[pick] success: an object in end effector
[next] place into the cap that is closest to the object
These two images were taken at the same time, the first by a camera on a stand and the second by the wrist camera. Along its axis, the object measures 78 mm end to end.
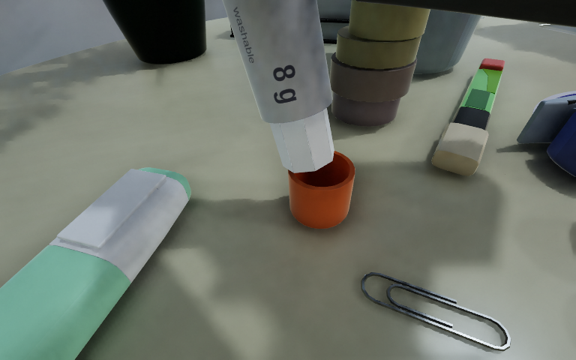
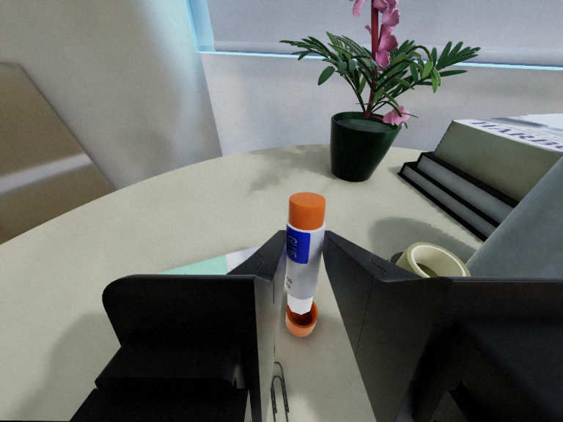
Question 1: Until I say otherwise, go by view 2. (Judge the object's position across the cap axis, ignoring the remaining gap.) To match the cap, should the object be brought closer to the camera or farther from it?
Closer
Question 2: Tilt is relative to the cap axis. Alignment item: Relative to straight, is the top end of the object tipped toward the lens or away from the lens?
The top end is tipped 14° away from the lens.
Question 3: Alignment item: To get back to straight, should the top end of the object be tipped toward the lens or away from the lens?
The top end should be tipped 14° toward the lens.
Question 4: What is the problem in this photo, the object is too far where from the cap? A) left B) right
A
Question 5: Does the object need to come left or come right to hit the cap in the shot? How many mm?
Right, 2.7 mm
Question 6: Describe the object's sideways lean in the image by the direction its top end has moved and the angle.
Left, 5°
